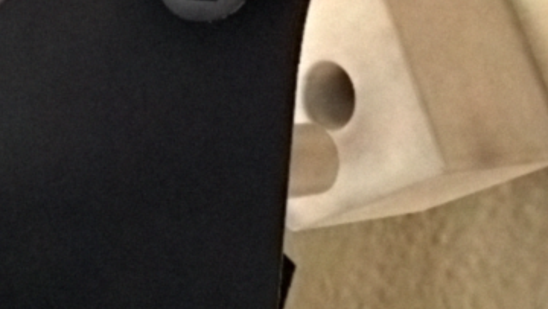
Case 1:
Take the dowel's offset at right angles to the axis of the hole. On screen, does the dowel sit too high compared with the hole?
No
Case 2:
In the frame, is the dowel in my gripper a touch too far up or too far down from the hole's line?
down
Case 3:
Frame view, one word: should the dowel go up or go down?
up
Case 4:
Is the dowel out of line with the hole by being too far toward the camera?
Yes
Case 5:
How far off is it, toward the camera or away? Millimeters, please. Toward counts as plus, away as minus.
+3 mm
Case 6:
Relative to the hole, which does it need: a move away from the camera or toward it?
away
